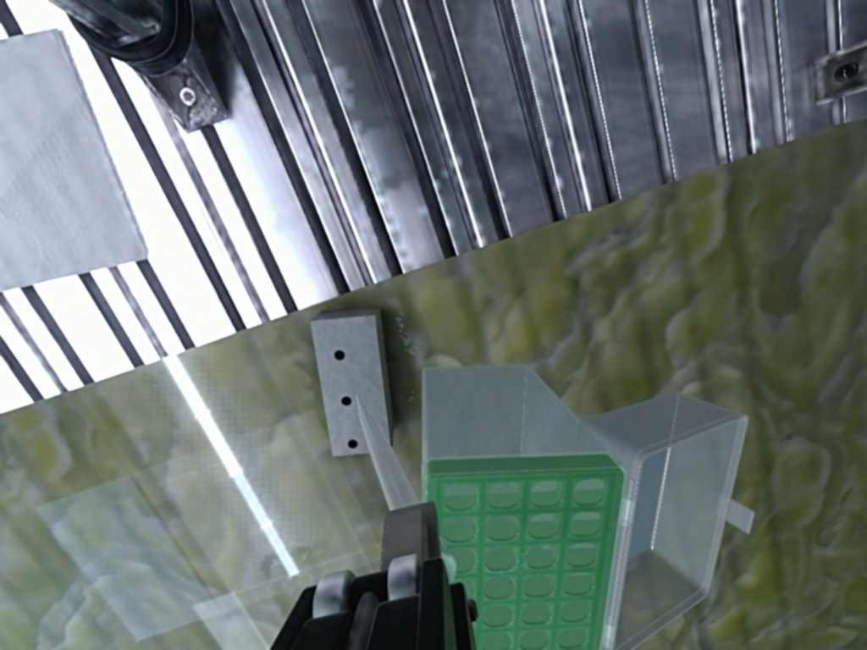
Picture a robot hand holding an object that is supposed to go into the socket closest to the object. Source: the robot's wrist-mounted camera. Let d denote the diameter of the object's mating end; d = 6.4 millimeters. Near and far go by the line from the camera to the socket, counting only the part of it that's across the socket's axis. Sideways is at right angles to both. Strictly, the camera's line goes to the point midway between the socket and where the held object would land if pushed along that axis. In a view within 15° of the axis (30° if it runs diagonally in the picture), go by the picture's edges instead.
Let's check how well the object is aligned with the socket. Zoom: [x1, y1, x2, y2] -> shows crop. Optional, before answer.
[330, 340, 430, 440]
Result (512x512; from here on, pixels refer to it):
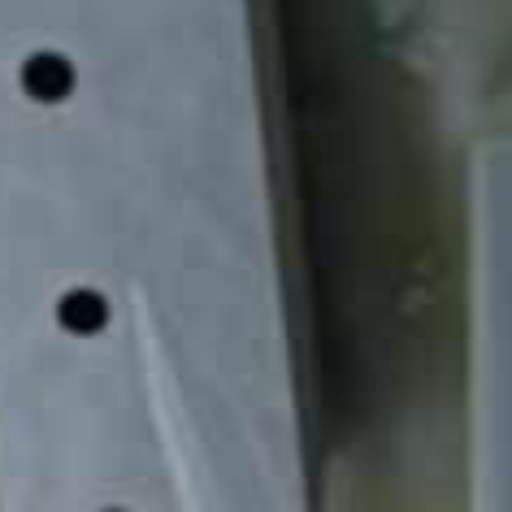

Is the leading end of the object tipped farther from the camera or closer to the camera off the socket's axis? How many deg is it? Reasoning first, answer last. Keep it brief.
Leading end at [142, 288]
50 mm back along its center line: [211, 451]
If it were straight, that would be at [73, 492]
The difference has a component of 68.8 px closer to the camera
At about 8.42 px/mm, that's 68.8 / 8.42 = 8.2 mm
Its tail end leans asin(8.2 / 50) = 9° that way, so its leading end points farther from the camera
Final answer: 9° farther

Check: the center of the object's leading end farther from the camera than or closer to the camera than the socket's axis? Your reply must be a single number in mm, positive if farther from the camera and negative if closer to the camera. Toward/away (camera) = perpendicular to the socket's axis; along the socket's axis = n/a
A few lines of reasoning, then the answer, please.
Leading end at [142, 288], socket at [83, 312]
Gap along the axis ≈ 0.3 mm
Pushed straight in, it lands at [142, 287]
Its miss has a component of 42.5 px closer to the camera
Scale that way ≈ 6.93 px/mm
Offset = 42.5 / 6.93 = 6.1 mm
Final answer: -6.1

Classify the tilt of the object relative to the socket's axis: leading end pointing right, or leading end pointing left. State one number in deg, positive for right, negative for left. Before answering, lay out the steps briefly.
Leading end at [142, 288]
50 mm back along its center line: [211, 451]
If it were straight, that would be at [73, 492]
The difference has a component of 115.9 px right
At about 9.36 px/mm, that's 115.9 / 9.36 = 12.4 mm
Its tail end leans asin(12.4 / 50) = 14° that way, so its leading end points left
Final answer: -14
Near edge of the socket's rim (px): [91, 288]
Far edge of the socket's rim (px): [74, 335]
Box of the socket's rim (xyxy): [55, 287, 110, 336]
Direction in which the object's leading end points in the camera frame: [-0.34, -0.17, 0.92]
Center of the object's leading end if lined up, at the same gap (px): [82, 313]
